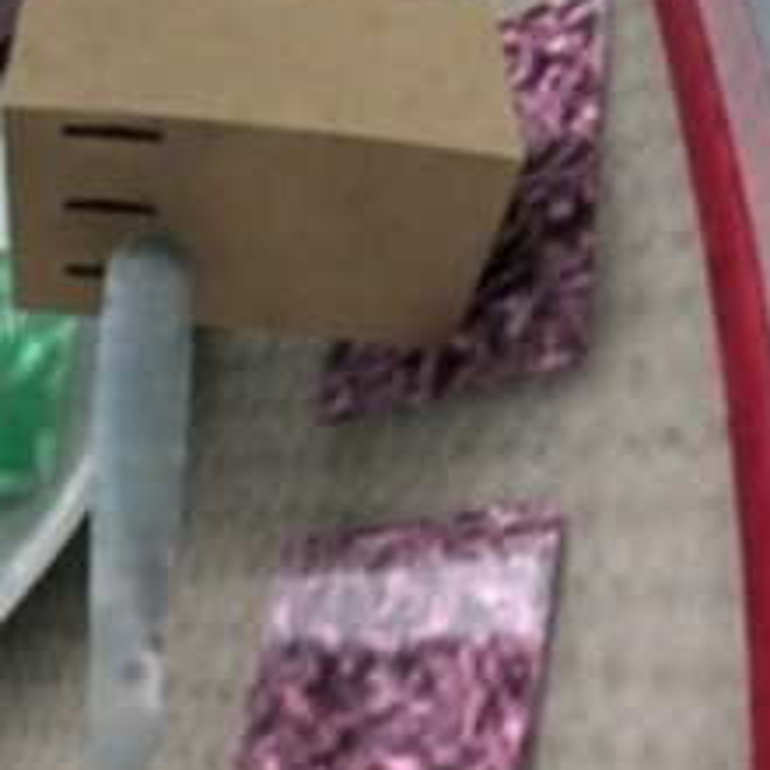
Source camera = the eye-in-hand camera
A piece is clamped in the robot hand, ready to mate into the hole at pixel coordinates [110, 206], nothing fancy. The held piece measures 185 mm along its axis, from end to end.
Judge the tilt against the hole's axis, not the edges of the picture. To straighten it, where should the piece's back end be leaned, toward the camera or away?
It should be leaned toward the camera.
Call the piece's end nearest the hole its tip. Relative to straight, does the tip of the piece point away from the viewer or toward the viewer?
toward
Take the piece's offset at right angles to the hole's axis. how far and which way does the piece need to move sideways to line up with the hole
7 mm left
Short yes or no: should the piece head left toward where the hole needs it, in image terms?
Yes
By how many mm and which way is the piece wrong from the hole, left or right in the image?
7 mm right
